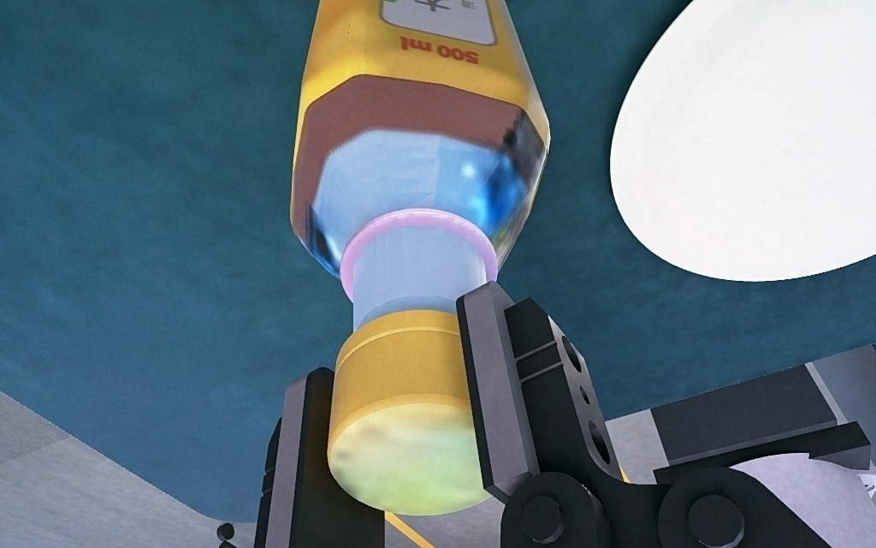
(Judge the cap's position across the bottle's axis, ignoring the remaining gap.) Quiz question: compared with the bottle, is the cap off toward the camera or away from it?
Away from it
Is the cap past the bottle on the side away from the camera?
Yes
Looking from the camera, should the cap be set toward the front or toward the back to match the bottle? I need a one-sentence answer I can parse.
It should be set toward the front.
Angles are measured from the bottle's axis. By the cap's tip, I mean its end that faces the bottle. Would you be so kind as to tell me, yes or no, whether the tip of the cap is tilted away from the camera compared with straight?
Yes
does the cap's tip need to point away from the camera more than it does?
no
